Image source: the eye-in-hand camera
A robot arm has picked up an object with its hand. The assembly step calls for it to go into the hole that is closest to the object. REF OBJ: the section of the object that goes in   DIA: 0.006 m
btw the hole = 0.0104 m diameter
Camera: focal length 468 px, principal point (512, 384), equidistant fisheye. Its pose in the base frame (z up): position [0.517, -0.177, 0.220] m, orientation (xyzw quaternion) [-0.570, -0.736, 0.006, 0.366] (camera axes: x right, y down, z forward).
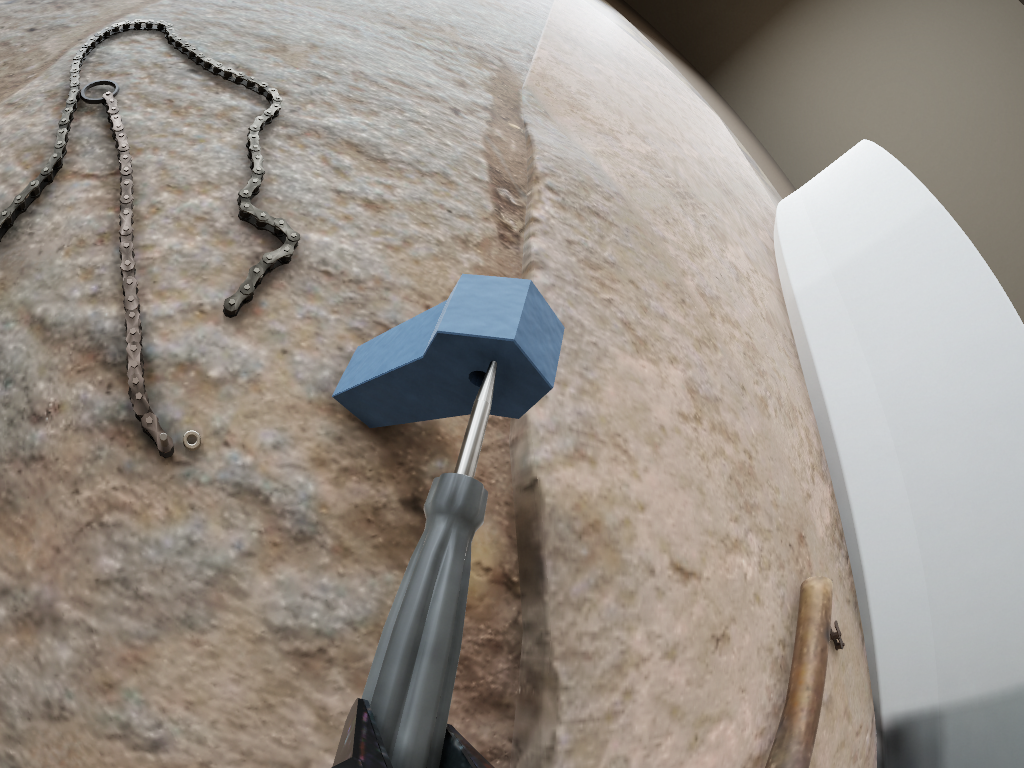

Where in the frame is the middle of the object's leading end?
(493, 362)
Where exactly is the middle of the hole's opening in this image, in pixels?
(481, 379)
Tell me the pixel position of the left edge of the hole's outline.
(468, 375)
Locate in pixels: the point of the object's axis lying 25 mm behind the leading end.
(479, 415)
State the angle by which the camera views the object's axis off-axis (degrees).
45
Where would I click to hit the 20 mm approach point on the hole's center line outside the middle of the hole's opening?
(467, 422)
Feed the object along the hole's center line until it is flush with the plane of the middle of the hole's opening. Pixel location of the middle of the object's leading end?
(494, 359)
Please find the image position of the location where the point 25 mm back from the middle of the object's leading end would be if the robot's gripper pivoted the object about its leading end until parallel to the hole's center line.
(476, 419)
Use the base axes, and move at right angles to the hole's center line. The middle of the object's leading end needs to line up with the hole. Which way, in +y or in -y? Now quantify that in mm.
2.2 mm +y
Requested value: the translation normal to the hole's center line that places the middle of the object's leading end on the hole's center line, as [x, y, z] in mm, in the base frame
[0.3, 2.2, -14.0]
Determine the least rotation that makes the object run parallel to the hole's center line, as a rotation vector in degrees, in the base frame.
[1, 6, 1]
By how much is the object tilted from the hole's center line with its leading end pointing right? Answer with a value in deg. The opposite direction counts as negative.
-1
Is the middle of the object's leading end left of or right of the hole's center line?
right
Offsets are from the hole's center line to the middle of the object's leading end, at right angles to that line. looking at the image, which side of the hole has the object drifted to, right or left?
right
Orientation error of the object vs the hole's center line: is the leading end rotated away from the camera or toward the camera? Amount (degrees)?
6 deg away
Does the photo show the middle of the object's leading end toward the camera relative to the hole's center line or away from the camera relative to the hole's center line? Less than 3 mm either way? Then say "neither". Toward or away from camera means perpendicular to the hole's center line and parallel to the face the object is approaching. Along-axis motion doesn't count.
toward
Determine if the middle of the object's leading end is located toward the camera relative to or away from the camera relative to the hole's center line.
toward
